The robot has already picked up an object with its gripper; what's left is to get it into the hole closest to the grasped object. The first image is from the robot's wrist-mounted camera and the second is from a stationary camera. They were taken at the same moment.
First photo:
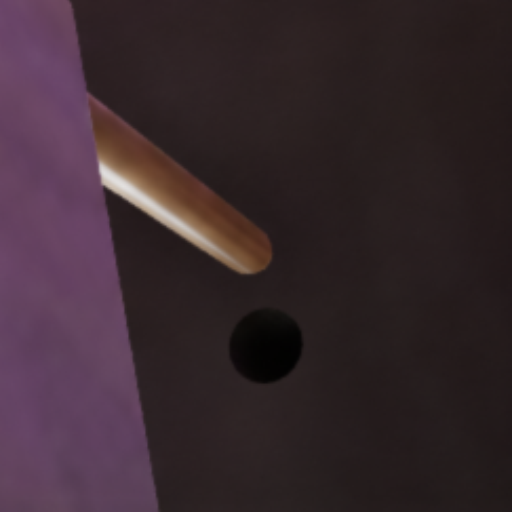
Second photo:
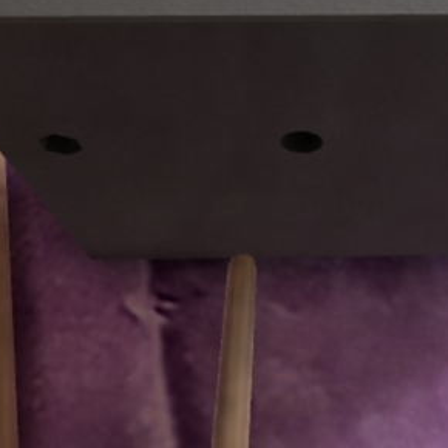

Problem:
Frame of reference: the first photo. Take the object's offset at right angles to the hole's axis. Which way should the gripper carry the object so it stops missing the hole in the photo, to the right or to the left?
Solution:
It should carry it to the left.
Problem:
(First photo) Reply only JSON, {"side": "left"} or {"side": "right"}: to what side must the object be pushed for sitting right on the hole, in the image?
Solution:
{"side": "left"}
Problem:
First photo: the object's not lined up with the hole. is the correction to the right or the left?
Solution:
to the left
